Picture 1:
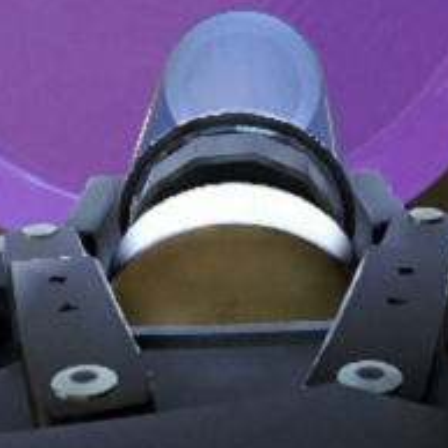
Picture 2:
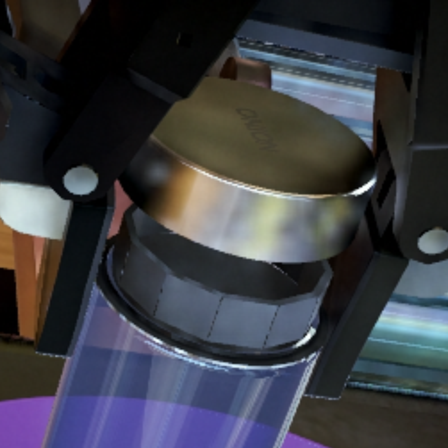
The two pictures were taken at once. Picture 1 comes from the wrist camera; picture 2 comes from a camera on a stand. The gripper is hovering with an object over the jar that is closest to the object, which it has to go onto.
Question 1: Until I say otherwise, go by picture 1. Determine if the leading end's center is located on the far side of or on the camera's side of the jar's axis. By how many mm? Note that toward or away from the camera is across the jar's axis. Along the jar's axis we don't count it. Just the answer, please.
Far side, 6 mm

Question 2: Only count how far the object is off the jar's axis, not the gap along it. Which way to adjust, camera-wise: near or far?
Near.
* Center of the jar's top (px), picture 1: [235, 251]
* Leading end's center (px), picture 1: [234, 299]
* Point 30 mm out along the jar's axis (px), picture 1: [230, 355]
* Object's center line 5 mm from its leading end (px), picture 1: [234, 315]
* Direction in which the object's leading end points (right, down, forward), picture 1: [0.06, -0.33, 0.94]
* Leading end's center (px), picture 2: [236, 194]
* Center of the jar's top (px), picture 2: [228, 242]
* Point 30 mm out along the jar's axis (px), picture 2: [282, 86]
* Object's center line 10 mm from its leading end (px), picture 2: [252, 144]
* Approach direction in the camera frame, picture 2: [-0.25, 0.83, 0.49]
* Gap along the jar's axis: 6 mm
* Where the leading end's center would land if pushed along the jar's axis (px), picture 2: [225, 226]
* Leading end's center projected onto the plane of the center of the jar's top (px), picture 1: [235, 279]

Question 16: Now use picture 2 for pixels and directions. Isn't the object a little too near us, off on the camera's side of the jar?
No
